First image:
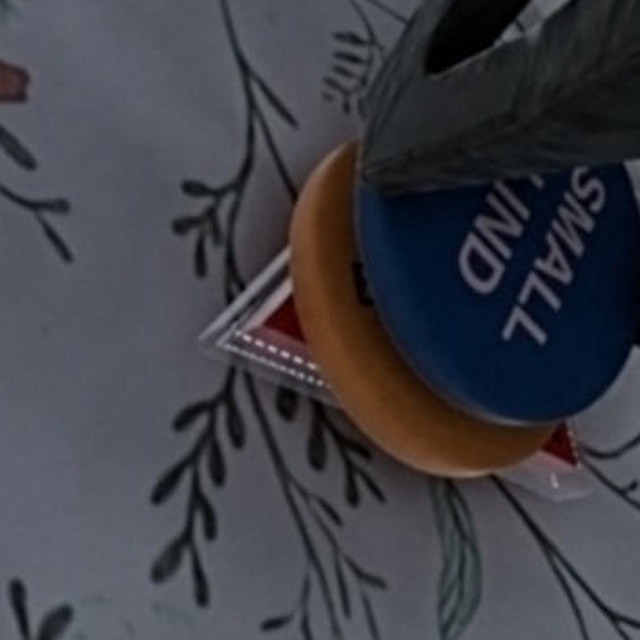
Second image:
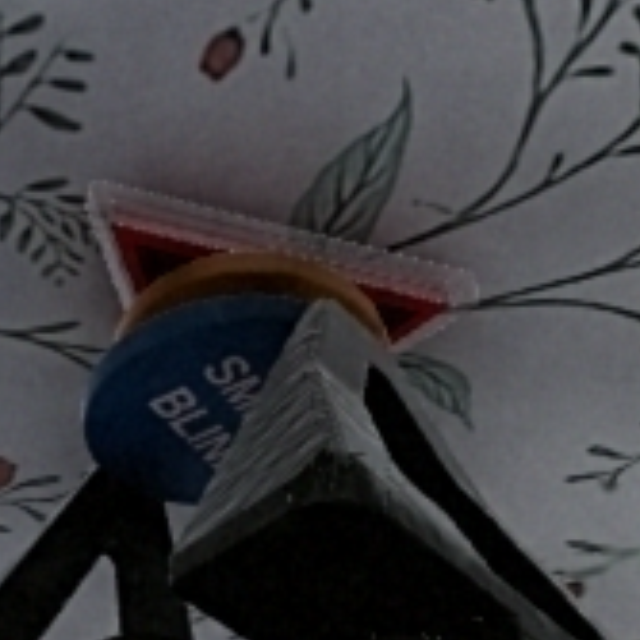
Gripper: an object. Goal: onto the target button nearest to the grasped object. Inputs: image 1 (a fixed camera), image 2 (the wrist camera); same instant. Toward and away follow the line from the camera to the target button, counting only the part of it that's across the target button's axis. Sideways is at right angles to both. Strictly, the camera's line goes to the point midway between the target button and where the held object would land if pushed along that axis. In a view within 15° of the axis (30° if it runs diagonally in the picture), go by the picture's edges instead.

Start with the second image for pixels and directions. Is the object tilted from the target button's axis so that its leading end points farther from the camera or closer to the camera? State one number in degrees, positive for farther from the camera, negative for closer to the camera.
-8
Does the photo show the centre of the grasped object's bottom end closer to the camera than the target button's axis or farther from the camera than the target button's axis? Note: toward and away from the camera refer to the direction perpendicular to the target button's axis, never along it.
Closer
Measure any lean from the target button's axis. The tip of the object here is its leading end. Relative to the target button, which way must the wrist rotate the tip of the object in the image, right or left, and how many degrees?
Right, 8 degrees
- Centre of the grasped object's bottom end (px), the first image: [503, 236]
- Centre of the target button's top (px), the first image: [462, 289]
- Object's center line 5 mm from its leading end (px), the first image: [531, 230]
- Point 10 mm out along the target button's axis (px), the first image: [517, 265]
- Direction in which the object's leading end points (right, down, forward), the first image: [-0.47, -0.05, 0.88]
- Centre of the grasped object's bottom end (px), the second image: [228, 396]
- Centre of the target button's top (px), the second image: [250, 384]
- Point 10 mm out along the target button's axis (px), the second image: [251, 424]
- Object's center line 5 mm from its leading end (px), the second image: [233, 419]
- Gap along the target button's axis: 7 mm
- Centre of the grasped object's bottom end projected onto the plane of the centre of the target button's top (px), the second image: [228, 367]
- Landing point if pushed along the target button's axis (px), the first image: [464, 254]
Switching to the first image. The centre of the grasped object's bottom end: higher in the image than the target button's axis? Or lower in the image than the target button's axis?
Higher
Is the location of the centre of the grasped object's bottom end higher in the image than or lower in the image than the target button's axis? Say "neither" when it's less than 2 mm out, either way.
Higher
